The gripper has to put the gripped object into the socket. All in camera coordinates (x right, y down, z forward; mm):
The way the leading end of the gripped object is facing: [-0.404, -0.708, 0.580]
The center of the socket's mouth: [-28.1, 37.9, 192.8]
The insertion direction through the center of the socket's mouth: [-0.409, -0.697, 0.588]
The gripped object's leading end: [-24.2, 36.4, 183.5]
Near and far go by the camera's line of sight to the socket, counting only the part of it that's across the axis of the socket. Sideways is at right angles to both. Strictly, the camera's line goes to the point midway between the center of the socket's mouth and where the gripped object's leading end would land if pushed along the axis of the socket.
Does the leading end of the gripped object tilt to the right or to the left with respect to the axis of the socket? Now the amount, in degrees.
0 degrees
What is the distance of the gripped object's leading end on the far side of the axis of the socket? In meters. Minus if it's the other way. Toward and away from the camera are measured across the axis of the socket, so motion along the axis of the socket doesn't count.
-0.008
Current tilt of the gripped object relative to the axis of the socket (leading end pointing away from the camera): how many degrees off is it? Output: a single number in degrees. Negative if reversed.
-1
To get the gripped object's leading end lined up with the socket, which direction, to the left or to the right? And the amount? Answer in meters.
left, 0.002 m
